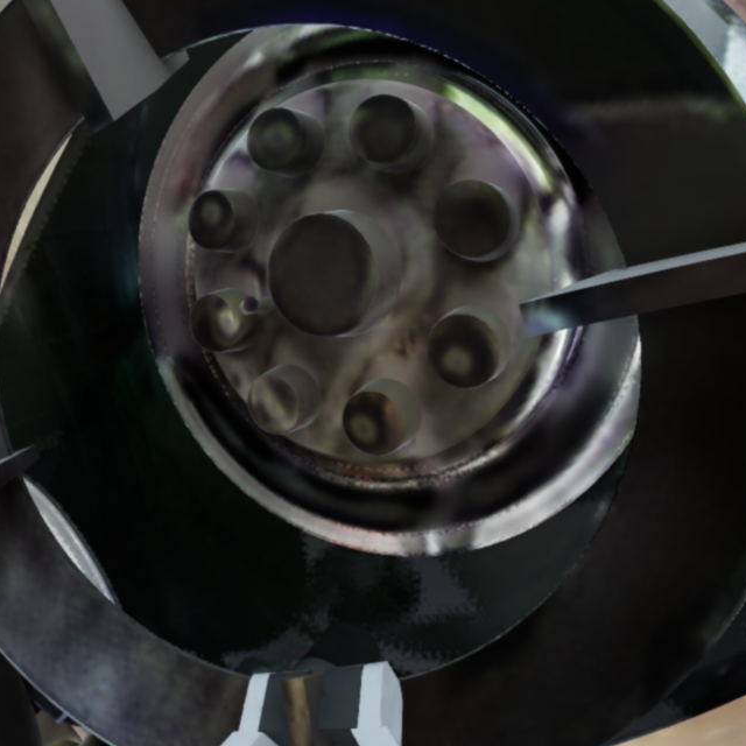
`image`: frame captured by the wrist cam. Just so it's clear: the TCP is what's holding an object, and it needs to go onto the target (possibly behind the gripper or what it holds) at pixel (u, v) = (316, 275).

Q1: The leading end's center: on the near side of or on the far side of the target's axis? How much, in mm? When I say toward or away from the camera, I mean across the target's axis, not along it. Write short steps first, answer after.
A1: Leading end at (282, 372), target at (316, 275)
Gap along the axis ≈ 34.1 mm
Pushed straight on, it lands at (338, 352)
Its miss has a component of 6.1 px to the near side
Scale that way ≈ 2.69 px/mm
Offset = 6.1 / 2.69 = 2.3 mm
Answer: Near side, 2.3 mm

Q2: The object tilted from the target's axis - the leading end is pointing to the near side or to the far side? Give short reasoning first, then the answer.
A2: If it were straight, the object would be seen about 35° from end-on
It's seen about 19° from end-on
Its back end leans 35 - 19 = 16° to the near side, so its leading end points to the far side
Answer: Far side

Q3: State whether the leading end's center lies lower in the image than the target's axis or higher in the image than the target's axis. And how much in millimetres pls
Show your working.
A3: Leading end at (282, 372), target at (316, 275)
Gap along the axis ≈ 34.1 mm
Pushed straight on, it lands at (338, 352)
Its miss has a component of 79.7 px toward the bottom of the picture
Scale that way ≈ 3.04 px/mm
Offset = 79.7 / 3.04 = 26.2 mm
Answer: Lower, 26.2 mm

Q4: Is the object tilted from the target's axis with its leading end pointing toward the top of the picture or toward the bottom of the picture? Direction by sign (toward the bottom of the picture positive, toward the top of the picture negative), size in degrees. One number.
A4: +1
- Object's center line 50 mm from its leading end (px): (202, 410)
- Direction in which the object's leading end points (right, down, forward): [0.28, -0.23, 0.93]
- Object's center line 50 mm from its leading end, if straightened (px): (148, 422)
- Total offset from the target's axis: 26.3 mm
